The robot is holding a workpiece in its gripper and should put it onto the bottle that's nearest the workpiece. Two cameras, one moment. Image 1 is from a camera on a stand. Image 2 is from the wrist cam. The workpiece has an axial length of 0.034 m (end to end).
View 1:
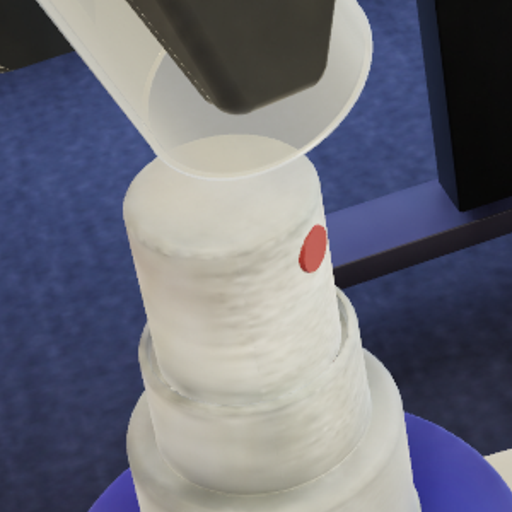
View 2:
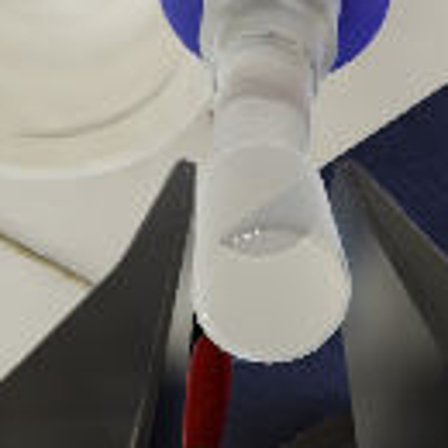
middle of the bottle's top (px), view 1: (219, 187)
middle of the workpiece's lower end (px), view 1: (255, 76)
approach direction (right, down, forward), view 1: [0.11, 0.79, 0.61]
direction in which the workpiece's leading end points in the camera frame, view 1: [0.36, 0.54, 0.77]
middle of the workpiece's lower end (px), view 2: (260, 201)
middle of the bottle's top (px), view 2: (259, 140)
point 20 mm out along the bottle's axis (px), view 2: (253, 223)
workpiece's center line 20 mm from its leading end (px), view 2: (266, 251)
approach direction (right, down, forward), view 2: [0.02, -0.65, 0.76]
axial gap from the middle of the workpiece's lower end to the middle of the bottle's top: 6.2 mm
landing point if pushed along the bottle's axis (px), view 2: (262, 177)
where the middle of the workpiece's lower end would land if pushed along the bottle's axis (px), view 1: (265, 132)

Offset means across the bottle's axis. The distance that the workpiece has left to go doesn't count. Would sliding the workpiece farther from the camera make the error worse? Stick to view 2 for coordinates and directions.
Yes

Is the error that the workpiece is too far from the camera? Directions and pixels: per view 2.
Yes

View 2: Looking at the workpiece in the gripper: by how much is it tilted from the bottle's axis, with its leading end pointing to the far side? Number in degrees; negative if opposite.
22

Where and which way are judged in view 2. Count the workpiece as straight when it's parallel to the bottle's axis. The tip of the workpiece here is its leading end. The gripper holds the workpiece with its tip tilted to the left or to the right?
The tip is tilted to the left.

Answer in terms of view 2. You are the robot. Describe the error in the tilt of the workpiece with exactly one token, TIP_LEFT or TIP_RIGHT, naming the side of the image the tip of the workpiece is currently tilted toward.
TIP_LEFT

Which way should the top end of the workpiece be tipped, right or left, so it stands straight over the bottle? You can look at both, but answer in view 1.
It should be tipped right.

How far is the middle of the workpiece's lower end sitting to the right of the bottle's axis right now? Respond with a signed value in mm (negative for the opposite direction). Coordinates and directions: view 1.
4.8

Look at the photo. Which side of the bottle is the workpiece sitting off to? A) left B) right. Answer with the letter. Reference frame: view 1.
B
